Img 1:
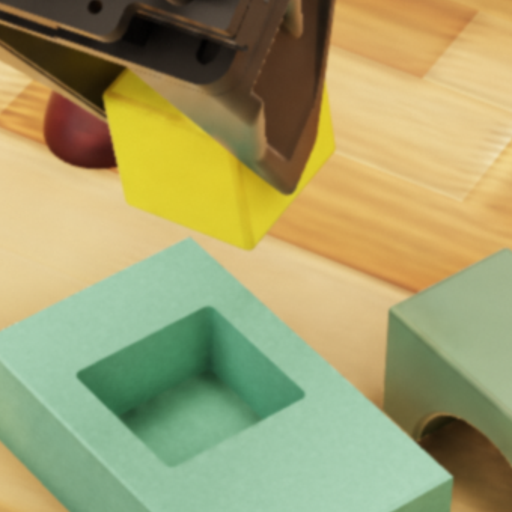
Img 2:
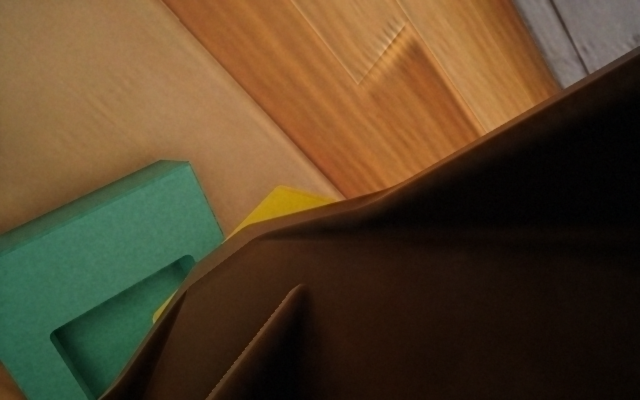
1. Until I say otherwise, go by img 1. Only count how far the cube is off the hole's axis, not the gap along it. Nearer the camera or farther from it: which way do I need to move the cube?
Nearer the camera.
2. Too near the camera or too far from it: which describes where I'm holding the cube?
Too far from it.
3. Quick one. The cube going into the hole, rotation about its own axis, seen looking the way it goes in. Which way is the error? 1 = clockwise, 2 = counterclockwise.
2
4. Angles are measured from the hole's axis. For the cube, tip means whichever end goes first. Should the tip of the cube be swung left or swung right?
It should be swung left.
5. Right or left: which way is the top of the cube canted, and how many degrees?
Left, 8 degrees
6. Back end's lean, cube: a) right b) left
b
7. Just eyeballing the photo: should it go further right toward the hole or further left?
It should go further left.
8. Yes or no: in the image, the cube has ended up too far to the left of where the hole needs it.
No
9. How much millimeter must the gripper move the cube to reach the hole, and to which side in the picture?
7.3 mm to the left
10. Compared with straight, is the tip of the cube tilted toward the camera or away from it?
The tip is tilted 3° away from the camera.
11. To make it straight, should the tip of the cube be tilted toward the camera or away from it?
The tip should be tilted 3° toward the camera.
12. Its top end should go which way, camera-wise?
Away from the camera.
